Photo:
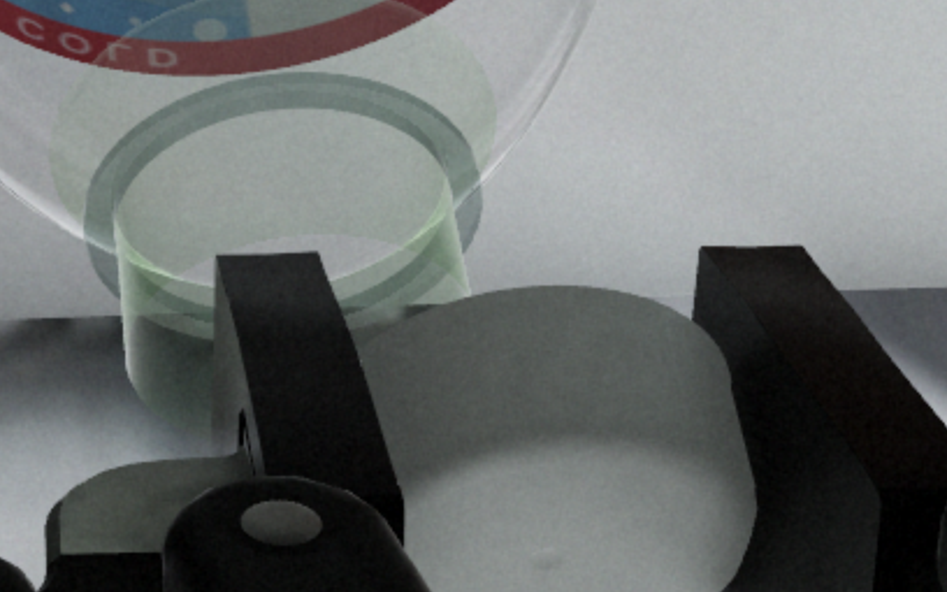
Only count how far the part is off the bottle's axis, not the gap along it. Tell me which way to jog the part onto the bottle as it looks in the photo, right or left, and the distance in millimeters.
Left, 14 millimeters
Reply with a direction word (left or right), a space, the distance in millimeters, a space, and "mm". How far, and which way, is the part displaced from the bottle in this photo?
right 14 mm
